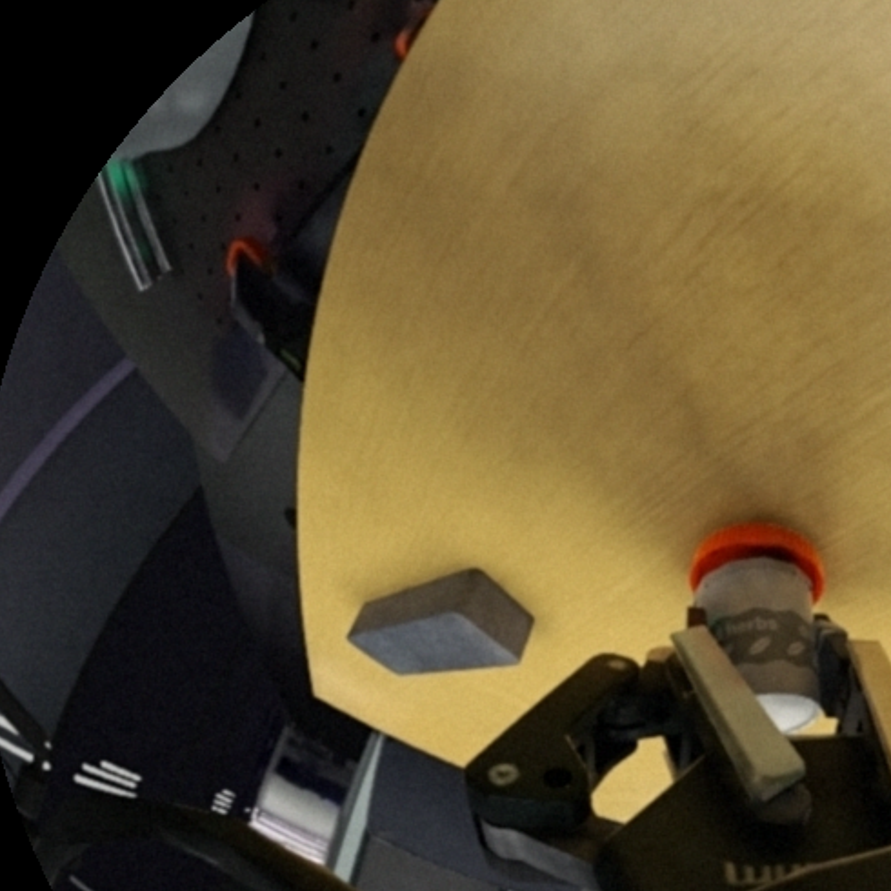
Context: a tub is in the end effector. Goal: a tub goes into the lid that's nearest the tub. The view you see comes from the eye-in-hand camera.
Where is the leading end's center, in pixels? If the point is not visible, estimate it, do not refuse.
(753, 598)
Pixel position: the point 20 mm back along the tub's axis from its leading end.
(758, 642)
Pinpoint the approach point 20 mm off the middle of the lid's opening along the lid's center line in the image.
(753, 631)
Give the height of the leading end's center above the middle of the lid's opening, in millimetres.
4.7
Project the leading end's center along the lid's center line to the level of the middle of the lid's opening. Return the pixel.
(754, 588)
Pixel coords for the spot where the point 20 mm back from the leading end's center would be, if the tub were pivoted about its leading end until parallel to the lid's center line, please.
(750, 643)
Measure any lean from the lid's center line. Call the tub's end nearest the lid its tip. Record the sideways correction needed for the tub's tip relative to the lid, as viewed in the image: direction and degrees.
Right, 8°
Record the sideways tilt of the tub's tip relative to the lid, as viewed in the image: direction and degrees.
Left, 8°
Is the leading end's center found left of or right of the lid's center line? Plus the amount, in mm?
0.9 mm left
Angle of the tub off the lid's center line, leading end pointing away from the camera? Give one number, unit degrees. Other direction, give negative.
1
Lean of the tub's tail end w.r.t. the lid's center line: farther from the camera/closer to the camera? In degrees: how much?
1° closer
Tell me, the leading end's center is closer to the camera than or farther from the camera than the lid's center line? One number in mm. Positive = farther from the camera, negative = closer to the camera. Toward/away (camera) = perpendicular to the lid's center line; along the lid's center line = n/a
0.6
